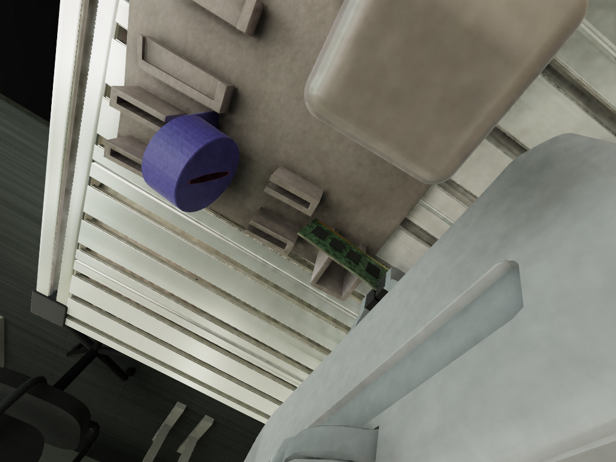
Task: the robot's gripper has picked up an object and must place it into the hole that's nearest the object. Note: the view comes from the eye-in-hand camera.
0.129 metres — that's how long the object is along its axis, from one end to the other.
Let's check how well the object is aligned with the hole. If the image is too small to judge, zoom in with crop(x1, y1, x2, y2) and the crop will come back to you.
crop(150, 60, 420, 330)
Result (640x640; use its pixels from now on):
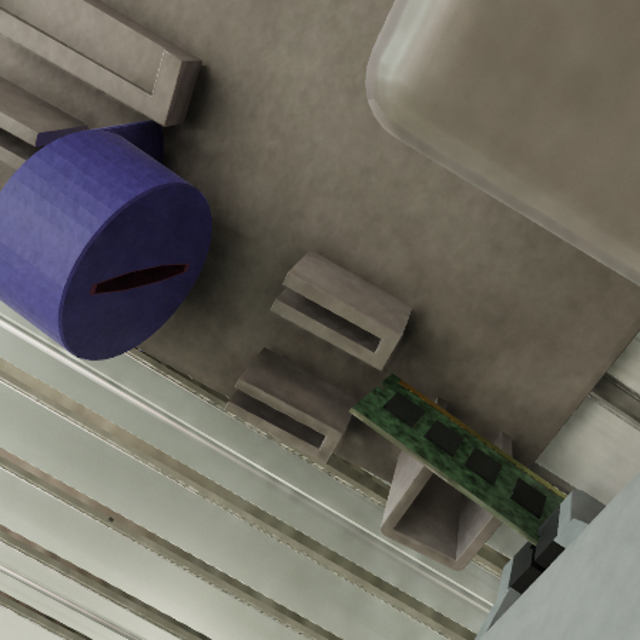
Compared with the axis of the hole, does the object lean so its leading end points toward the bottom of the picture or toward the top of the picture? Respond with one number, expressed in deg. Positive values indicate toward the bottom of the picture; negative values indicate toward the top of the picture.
0
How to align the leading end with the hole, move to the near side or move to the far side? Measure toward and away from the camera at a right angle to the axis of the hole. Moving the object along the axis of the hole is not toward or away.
Near side
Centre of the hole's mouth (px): x=144, y=277
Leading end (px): x=371, y=390
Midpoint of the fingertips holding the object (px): x=566, y=539
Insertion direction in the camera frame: [-0.81, -0.57, 0.12]
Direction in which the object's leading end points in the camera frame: [-0.81, -0.58, 0.11]
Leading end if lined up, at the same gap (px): x=337, y=416
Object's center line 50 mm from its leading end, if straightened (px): x=521, y=496
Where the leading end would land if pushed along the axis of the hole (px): x=200, y=269
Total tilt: 0°
